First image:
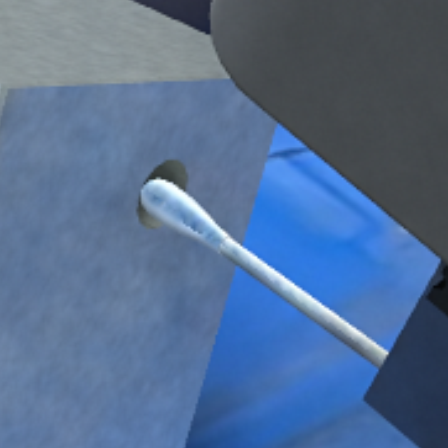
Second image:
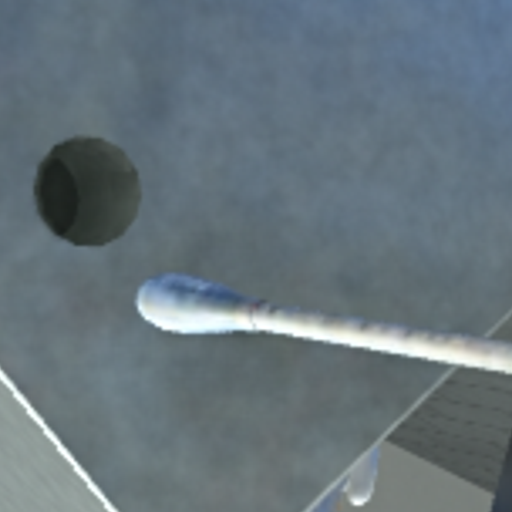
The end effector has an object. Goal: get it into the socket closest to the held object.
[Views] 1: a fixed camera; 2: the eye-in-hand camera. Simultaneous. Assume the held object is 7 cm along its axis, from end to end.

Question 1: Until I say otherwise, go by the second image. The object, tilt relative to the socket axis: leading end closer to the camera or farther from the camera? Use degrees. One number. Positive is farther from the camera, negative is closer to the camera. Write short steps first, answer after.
Leading end at (149, 297)
30 mm back along its center line: (395, 338)
If it were straight, that would be at (336, 297)
The difference has a component of 60.2 px farther from the camera
At about 12.77 px/mm, that's 60.2 / 12.77 = 4.7 mm
Its tail end leans asin(4.7 / 30) = 9° that way, so its leading end points closer to the camera
Answer: -9

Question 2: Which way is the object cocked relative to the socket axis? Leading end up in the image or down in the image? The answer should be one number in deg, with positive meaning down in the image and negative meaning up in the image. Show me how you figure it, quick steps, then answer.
Leading end at (149, 297)
30 mm back along its center line: (395, 338)
If it were straight, that would be at (336, 297)
The difference has a component of 47.1 px down in the image
At about 14.68 px/mm, that's 47.1 / 14.68 = 3.2 mm
Its tail end leans asin(3.2 / 30) = 6° that way, so its leading end points up in the image
Answer: -6

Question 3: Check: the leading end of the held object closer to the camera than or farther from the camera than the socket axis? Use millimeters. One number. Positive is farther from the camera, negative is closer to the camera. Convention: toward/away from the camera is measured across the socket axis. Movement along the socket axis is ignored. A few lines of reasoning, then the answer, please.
The second image: leading end at (149, 297), socket at (88, 191)
The first image: leading end at (147, 189), socket at (162, 194)
Let g be the gap along the axis, d the offset away from the second image's camera, and s the offset downward in the second image
s ≈ 8.8 mm
In the second image it looks 3.4 mm out along the axis: 0.38 g + 0.92 d - 0.07 s = 3.4
In the first image it looks -1.8 mm out along the axis: 0.83 g - 0.15 d - 0.54 s = -1.8
Solving: g = 4.0 mm, d = 2.7 mm
Answer: 2.7

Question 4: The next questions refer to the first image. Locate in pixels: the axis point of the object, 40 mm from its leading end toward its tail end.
(365, 346)

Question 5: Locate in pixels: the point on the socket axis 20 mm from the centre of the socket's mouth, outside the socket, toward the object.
(289, 256)

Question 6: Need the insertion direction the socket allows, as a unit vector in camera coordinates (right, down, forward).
[-0.74, -0.38, 0.56]

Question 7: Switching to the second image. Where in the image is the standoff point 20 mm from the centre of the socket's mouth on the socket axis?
(197, 178)

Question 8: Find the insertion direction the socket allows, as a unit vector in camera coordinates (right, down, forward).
[-0.62, -0.02, 0.78]

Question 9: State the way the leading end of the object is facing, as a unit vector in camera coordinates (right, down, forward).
[-0.74, -0.12, 0.66]

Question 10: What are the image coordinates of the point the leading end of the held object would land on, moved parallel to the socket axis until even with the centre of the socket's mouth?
(128, 297)

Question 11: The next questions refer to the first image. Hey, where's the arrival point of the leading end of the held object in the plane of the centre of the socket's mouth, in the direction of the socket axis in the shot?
(121, 176)
